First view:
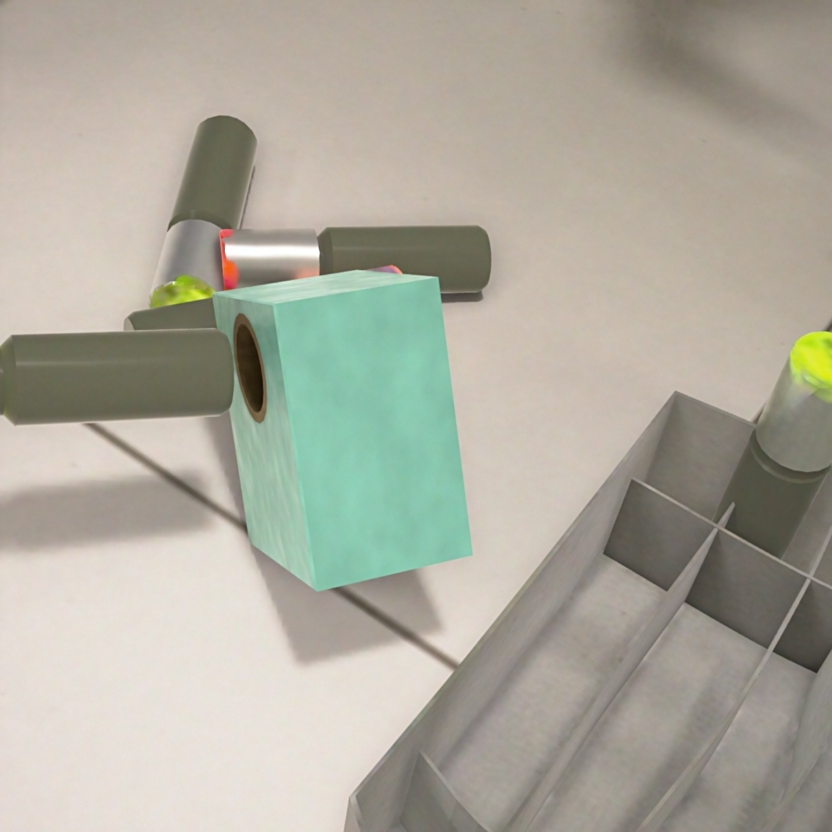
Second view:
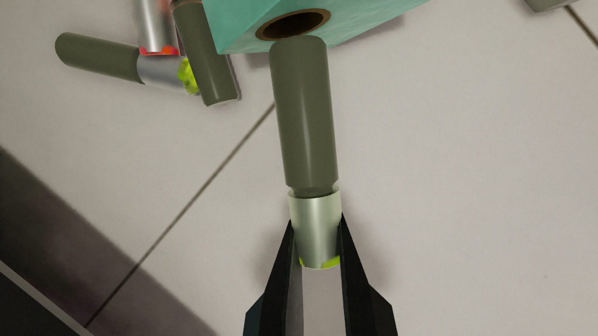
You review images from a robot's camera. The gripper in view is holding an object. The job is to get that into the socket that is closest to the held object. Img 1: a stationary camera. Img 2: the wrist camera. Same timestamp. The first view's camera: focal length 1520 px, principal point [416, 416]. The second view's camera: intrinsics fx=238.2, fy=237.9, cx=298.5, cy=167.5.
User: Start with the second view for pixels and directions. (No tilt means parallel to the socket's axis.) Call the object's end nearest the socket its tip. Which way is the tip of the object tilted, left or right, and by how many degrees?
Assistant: Right, 6 degrees

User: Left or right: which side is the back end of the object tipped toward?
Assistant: Left

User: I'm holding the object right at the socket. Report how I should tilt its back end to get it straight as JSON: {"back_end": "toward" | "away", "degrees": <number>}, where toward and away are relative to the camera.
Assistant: {"back_end": "away", "degrees": 4}

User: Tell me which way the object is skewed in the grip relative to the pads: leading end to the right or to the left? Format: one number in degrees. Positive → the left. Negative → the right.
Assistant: -4

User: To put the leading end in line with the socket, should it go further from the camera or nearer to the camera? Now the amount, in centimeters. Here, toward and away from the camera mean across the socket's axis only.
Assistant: 0.03 cm further
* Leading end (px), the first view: [225, 371]
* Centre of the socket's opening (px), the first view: [249, 368]
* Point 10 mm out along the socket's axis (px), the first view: [207, 375]
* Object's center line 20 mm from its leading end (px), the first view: [136, 375]
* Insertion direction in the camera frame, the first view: [0.92, -0.18, 0.34]
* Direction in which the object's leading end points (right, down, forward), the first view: [0.94, -0.05, 0.34]
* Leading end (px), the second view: [296, 45]
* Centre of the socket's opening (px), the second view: [292, 26]
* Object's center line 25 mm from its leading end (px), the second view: [305, 120]
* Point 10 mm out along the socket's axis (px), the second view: [299, 58]
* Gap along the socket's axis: 0.58 cm
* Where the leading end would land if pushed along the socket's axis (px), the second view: [292, 26]
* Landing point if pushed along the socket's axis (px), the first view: [249, 367]

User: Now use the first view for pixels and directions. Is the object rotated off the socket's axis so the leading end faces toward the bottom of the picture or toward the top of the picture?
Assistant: Down

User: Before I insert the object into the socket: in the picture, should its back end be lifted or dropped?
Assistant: Dropped
